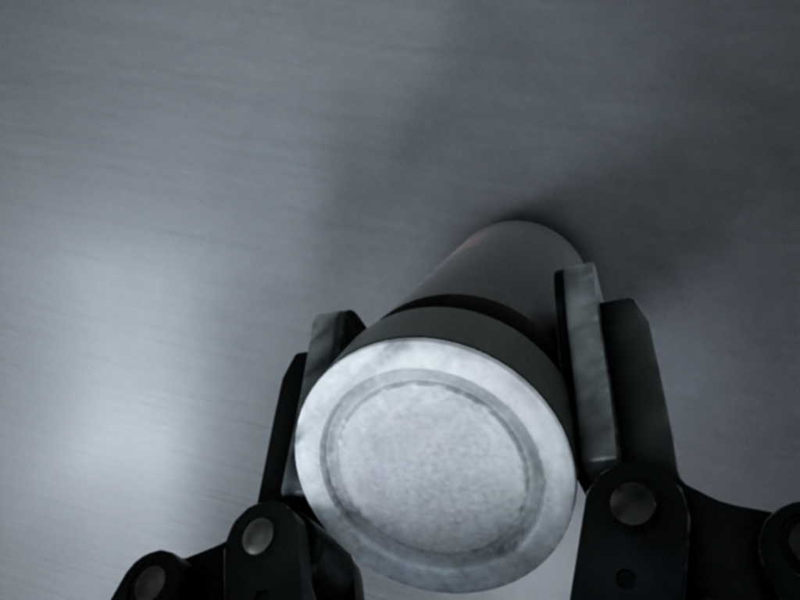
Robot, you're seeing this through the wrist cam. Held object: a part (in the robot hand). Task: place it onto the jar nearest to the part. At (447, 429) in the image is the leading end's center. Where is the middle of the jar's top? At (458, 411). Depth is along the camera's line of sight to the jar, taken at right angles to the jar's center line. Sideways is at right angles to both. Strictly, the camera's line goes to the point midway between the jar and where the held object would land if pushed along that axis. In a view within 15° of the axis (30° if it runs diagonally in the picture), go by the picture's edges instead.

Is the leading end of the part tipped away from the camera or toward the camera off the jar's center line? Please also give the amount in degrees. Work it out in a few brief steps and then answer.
If it were straight, the part would be seen about 27° from end-on
It's seen about 32° from end-on
Its rear end leans 32 - 27 = 5° away from the camera, so its leading end points toward the camera
Answer: toward, 5 degrees

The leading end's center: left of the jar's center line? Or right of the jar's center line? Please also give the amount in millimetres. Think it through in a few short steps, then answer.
Leading end at (447, 429), jar at (458, 411)
Gap along the axis ≈ 8.2 mm
Pushed straight on, it lands at (457, 408)
Its miss has a component of 2.4 px left
Scale that way ≈ 6.04 px/mm
Offset = 2.4 / 6.04 = 0.4 mm
Answer: left, 0.4 mm

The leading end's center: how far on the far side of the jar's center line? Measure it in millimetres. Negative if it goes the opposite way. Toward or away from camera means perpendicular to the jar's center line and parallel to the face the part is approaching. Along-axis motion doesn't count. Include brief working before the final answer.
Leading end at (447, 429), jar at (458, 411)
Gap along the axis ≈ 8.2 mm
Pushed straight on, it lands at (457, 408)
Its miss has a component of 1.4 px toward the camera
Scale that way ≈ 5.42 px/mm
Offset = 1.4 / 5.42 = 0.3 mm
Answer: -0.3
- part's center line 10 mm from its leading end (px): (432, 463)
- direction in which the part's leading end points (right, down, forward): [0.27, -0.32, 0.91]
